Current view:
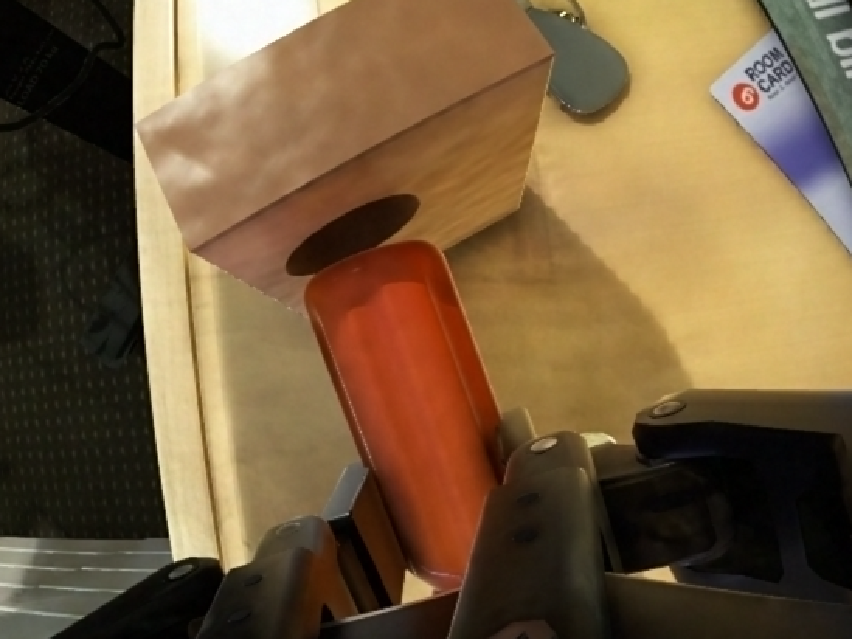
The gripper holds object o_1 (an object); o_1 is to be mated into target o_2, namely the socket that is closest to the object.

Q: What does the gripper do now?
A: Swing the object's back end 9° right and 6° towards the camera, pivoting on its leading end. Shift the object 3 mm away from the camera. Then slide it straight in.
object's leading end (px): (366, 259)
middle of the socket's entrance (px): (353, 237)
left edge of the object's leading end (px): (304, 282)
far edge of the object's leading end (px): (371, 268)
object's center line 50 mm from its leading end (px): (447, 488)
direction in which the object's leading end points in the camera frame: [-0.33, -0.94, 0.08]
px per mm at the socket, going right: 4.7
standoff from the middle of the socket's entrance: 7 mm
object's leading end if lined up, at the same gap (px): (367, 263)
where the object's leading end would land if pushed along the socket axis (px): (351, 232)
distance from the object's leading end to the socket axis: 3 mm
